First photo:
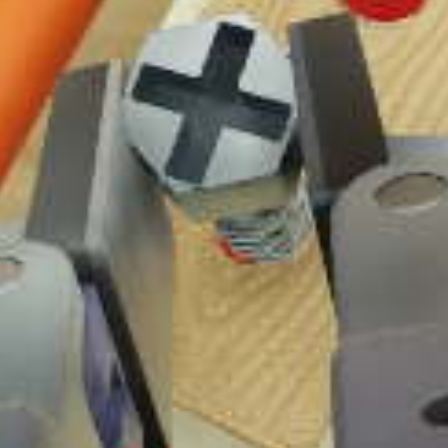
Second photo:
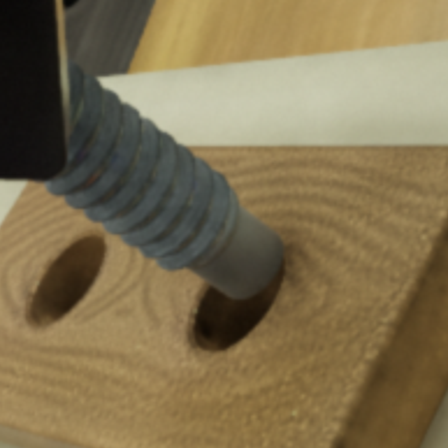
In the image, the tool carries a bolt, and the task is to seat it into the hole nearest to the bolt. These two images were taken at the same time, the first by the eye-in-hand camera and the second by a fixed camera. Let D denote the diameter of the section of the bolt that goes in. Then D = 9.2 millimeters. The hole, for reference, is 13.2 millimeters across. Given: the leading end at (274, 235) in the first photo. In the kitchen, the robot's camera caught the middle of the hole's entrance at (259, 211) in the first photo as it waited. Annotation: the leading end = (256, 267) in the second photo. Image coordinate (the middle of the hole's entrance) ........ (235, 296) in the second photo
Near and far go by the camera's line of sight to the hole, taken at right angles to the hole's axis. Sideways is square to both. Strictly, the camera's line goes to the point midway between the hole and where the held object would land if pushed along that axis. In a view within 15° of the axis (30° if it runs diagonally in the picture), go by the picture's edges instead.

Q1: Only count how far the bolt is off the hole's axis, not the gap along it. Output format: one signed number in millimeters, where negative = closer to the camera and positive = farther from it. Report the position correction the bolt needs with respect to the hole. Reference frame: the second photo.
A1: 1
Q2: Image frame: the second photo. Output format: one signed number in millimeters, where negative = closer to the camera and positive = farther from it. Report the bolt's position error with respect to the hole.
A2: -1
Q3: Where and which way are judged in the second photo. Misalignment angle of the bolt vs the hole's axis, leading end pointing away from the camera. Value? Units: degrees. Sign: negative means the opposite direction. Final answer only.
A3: 4
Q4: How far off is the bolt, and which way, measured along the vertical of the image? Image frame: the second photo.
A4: 4 mm toward the top
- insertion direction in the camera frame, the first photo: [0.07, 0.29, 0.96]
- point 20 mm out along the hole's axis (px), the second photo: (92, 191)
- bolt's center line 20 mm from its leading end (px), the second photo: (116, 167)
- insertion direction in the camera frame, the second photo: [0.56, 0.53, 0.64]
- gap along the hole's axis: 1 mm
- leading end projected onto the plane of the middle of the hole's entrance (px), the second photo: (261, 270)
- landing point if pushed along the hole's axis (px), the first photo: (275, 236)
